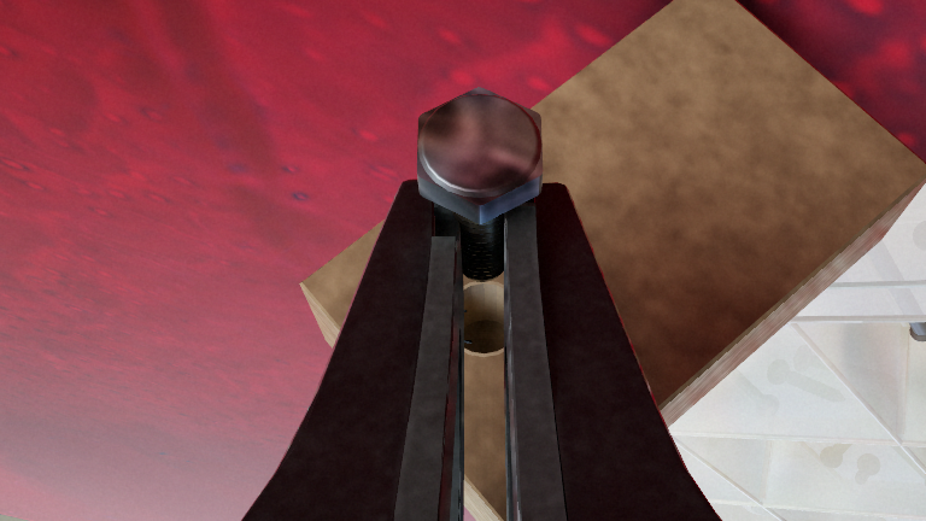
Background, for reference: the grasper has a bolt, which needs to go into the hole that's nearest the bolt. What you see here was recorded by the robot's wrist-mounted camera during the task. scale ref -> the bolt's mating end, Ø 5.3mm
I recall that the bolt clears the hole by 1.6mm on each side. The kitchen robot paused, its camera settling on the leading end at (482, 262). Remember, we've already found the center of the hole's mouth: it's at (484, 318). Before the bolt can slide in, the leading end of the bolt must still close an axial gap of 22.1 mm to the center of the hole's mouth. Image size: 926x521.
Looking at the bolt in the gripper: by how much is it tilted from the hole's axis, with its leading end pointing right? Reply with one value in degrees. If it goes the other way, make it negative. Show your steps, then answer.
Leading end at (482, 262)
20 mm back along its center line: (479, 143)
If it were straight, that would be at (477, 160)
The difference has a component of 3.5 px right
At about 12.86 px/mm, that's 3.5 / 12.86 = 0.3 mm
Its rear end leans asin(0.3 / 20) = 1° that way, so its leading end points left
Answer: -1

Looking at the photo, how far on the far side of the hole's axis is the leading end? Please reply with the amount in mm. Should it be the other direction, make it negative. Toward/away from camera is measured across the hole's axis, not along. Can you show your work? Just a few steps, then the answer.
Leading end at (482, 262), hole at (484, 318)
Gap along the axis ≈ 22.1 mm
Pushed straight in, it lands at (485, 339)
Its miss has a component of 21.1 px toward the camera
Scale that way ≈ 8.32 px/mm
Offset = 21.1 / 8.32 = 2.5 mm
Answer: -2.5

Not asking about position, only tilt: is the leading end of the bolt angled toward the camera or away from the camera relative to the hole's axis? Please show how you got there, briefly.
If it were straight, the bolt would be seen about 23° from end-on
It's seen about 28° from end-on
Its rear end leans 28 - 23 = 5° away from the camera, so its leading end points toward the camera
Answer: toward

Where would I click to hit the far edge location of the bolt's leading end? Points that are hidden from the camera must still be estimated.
(480, 237)

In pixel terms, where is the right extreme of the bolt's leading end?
(510, 260)

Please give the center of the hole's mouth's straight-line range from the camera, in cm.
12.4 cm
